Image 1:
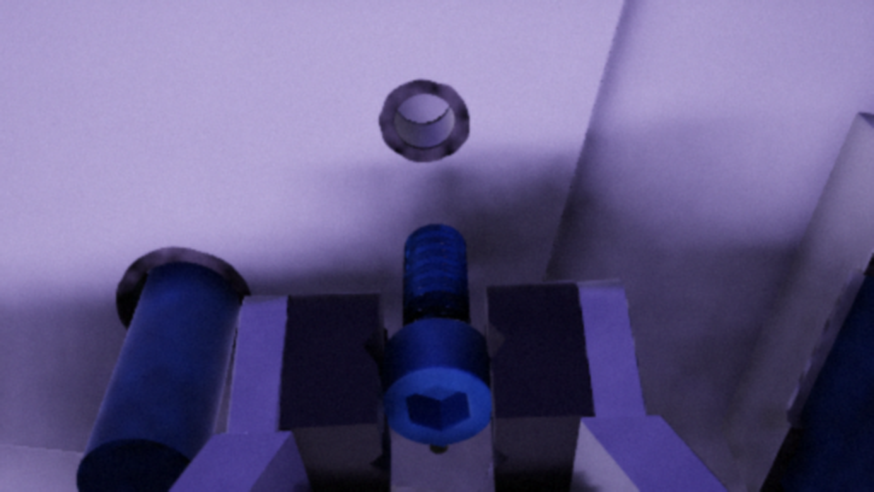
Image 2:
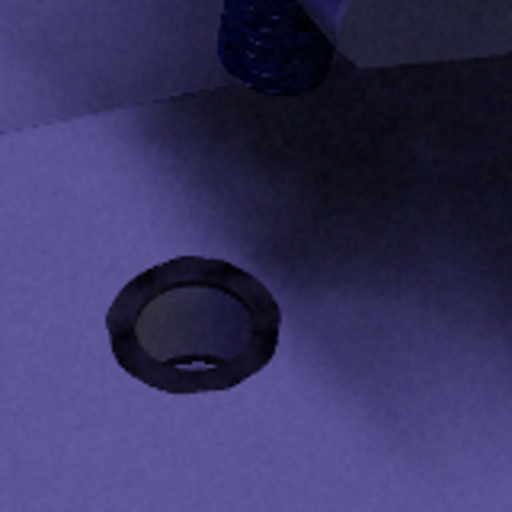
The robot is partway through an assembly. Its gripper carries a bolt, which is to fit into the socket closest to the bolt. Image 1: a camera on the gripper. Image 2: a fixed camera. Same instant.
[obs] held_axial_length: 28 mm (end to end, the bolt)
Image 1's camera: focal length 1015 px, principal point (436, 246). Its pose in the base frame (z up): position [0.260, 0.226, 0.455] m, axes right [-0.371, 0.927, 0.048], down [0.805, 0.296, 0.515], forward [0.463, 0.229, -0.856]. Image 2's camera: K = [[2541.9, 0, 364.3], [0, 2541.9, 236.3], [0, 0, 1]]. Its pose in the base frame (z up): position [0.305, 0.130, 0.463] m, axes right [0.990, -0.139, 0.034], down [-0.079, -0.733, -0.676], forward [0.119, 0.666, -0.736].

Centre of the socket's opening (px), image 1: (424, 122)
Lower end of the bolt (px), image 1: (434, 245)
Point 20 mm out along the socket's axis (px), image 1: (430, 186)
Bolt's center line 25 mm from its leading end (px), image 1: (438, 388)
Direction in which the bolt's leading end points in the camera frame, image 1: [-0.02, -0.62, 0.78]
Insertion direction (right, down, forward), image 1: [-0.05, -0.51, 0.86]
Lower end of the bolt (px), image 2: (273, 60)
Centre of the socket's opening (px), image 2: (194, 324)
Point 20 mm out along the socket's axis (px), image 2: (189, 134)
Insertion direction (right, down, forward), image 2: [-0.03, 0.68, 0.74]
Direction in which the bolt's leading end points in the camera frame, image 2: [-0.17, 0.69, 0.70]
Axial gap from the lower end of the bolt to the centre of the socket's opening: 23.7 mm
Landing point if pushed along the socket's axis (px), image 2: (270, 288)
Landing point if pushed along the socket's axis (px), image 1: (427, 163)
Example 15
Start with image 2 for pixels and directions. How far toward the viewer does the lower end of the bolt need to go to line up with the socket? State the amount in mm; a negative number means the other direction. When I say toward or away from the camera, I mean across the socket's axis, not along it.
+3.5
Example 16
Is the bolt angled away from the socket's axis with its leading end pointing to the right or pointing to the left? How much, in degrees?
Left, 7.6°
